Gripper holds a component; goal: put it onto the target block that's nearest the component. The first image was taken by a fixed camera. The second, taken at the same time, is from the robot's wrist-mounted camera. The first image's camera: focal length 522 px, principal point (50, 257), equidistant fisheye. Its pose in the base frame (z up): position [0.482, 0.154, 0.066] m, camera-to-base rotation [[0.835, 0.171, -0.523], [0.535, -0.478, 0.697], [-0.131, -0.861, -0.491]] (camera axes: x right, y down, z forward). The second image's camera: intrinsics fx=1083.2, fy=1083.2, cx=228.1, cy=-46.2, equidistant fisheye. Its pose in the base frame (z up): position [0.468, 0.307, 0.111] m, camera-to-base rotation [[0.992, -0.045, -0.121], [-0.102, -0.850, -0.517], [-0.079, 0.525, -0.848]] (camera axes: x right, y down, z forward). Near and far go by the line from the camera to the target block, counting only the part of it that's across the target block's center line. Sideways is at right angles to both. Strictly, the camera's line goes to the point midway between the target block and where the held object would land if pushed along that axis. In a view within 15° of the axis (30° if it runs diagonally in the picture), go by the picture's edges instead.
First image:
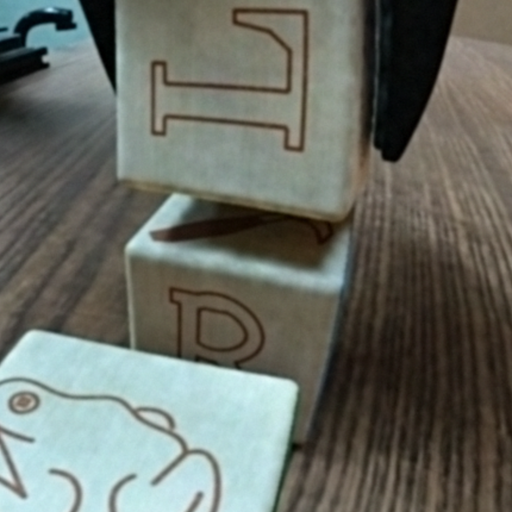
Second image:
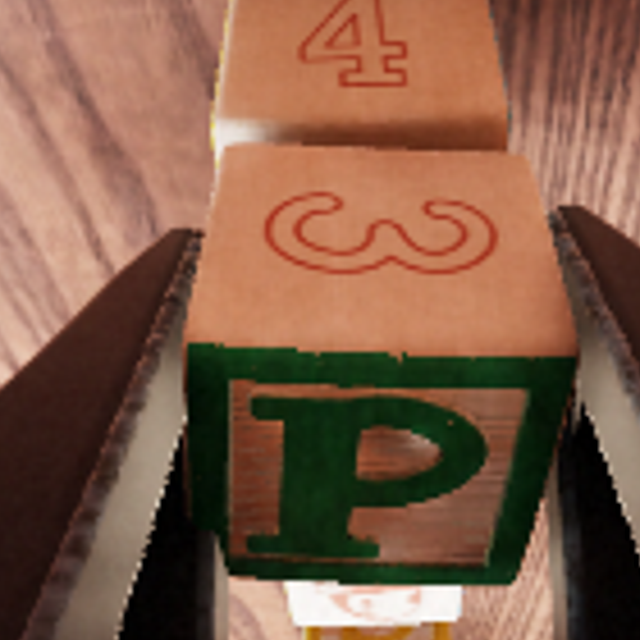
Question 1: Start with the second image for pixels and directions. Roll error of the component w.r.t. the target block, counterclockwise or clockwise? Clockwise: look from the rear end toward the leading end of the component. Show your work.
Across its leading end, its midline runs from (220, 259) to (511, 271)
Matched to the target block, that would run from (221, 270) to (512, 260)
So it's rolled about 5° clockwise
=> clockwise
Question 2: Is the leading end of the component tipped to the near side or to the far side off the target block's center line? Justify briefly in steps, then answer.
If it were straight, the component would be seen about 48° from end-on
It's seen about 37° from end-on
Its rear end leans 48 - 37 = 11° to the near side, so its leading end points to the far side
=> far side
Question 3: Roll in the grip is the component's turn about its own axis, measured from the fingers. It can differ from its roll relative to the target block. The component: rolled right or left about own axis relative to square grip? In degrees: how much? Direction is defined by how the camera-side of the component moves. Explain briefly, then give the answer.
Across its leading end, its midline runs from (220, 259) to (511, 271)
Square in the fingers, that would run from (221, 272) to (512, 259)
So it's rolled about 6° right
=> right, 6°
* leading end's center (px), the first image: (256, 182)
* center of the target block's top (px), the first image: (254, 213)
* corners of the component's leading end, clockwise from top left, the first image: (112, 187), (201, 156), (367, 181), (344, 227)
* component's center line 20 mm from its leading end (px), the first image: (262, 40)
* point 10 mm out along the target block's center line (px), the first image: (257, 149)
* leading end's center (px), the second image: (366, 267)
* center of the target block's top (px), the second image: (364, 229)
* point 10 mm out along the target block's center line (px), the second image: (365, 301)
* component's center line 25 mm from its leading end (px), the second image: (368, 444)
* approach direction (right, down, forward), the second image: [0.08, -0.52, 0.85]
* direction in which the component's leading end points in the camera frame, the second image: [0.10, -0.36, 0.93]
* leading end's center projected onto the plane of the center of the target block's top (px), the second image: (366, 231)
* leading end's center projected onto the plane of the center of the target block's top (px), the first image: (255, 215)
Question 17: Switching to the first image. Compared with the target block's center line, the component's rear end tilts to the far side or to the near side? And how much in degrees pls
far side, 11°
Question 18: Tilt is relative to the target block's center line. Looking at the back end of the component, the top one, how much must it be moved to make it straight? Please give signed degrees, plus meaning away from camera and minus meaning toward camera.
-11°
